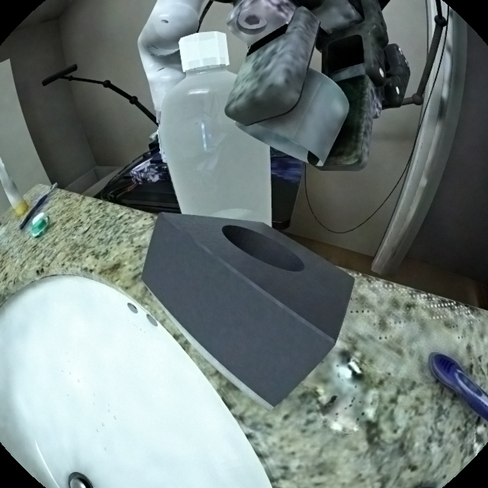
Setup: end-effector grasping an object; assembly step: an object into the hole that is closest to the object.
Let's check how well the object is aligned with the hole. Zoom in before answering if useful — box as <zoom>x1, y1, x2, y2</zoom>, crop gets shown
<zoom>100, 70, 390, 360</zoom>
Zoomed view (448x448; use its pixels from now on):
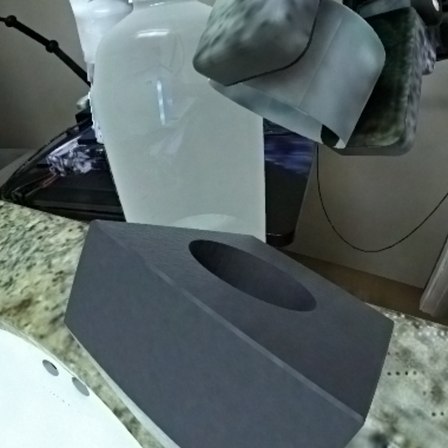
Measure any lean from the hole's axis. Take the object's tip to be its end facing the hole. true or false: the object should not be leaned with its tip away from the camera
true
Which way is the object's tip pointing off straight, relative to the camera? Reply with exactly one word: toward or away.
away
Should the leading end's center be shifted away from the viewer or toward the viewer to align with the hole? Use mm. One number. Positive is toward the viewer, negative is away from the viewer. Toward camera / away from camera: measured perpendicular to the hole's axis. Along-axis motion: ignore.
-7
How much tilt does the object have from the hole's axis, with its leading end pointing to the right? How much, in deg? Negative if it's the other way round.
-1
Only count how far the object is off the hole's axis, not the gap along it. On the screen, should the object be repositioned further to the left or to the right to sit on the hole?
It should be repositioned further to the right.
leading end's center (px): [276, 113]
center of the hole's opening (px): [254, 272]
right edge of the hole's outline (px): [316, 301]
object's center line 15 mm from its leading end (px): [306, 53]
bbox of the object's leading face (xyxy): [208, 78, 345, 148]
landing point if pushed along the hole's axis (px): [209, 259]
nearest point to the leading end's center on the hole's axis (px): [318, 139]
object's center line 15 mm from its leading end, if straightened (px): [304, 53]
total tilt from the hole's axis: 3°
